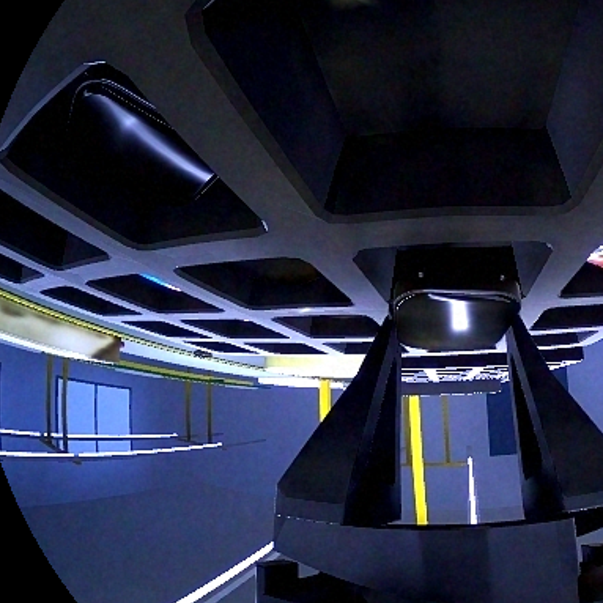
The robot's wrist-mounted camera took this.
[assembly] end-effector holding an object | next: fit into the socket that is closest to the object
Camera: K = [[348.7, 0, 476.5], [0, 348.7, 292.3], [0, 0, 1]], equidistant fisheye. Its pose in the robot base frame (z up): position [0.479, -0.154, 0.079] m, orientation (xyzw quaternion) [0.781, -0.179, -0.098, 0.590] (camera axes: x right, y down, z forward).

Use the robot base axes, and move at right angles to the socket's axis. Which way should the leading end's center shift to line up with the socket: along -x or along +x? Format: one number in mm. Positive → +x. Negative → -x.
0.8

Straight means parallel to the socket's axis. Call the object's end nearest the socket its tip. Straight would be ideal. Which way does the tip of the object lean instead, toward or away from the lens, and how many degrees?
Away from the lens, 11°

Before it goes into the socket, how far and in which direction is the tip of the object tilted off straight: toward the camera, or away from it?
11° away from the camera

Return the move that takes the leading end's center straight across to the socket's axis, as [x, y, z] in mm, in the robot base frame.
[0.8, -0.4, 0.0]

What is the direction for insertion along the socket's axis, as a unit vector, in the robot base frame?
[0.00, 0.00, -1.00]

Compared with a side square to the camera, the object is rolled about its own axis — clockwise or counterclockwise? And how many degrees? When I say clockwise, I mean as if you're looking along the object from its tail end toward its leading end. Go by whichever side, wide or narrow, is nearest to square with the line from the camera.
8° clockwise

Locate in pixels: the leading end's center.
(452, 298)

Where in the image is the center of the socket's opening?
(454, 280)

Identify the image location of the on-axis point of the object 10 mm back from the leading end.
(453, 323)

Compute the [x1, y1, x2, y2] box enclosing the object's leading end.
[401, 262, 518, 322]

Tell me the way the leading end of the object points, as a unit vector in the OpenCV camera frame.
[-0.06, -0.88, 0.47]

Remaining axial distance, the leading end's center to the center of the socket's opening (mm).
6.6 mm

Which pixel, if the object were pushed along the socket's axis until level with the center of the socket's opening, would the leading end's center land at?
(451, 280)
